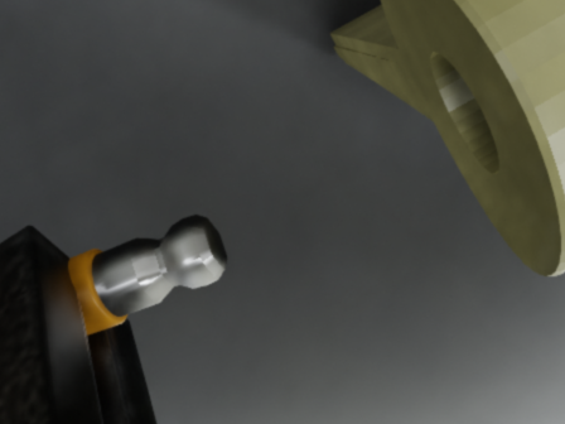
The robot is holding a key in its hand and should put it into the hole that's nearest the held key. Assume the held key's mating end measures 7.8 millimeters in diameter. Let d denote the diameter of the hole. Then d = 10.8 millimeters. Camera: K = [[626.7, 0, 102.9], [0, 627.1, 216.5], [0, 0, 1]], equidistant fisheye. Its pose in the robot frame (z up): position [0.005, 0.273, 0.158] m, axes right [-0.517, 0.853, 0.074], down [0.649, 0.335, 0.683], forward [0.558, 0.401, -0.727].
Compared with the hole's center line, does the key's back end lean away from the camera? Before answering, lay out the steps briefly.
If it were straight, the key would be seen about 102° from end-on
It's seen about 106° from end-on
Its back end leans 106 - 102 = 4° away from the camera, so its leading end points towards the camera
=> yes
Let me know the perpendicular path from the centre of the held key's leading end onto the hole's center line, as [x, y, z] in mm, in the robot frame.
[-0.9, -2.1, 2.5]
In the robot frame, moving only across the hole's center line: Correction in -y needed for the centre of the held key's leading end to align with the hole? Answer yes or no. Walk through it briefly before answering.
Move down in the image ≈ 0.2 mm, along [0.28, 0.63, 0.73]
Move away from the camera ≈ -3.3 mm, along [0.30, 0.66, -0.69]
y: 0.2 × 0.63 + -3.3 × 0.66 = -2.1 mm
=> yes
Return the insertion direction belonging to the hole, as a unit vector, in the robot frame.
[-0.91, 0.41, 0.00]
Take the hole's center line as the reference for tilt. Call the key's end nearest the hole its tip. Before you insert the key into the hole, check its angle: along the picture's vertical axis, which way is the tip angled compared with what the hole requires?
Down
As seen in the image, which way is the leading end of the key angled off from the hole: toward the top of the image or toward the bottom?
bottom
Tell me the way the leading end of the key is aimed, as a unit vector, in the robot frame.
[-0.90, 0.42, 0.10]
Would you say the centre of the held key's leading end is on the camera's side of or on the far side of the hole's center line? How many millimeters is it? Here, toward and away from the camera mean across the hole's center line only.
3.3 mm to the far side
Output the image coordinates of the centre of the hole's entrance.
(464, 113)
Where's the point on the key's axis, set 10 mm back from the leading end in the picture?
(121, 280)
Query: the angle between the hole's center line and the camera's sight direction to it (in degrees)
77
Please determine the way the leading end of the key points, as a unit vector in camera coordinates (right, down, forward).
[0.83, -0.37, -0.41]
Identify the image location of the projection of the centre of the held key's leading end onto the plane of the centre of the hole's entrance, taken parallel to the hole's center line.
(455, 115)
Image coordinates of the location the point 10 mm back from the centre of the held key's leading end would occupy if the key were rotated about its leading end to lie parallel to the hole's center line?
(122, 290)
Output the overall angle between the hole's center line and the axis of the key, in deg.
6
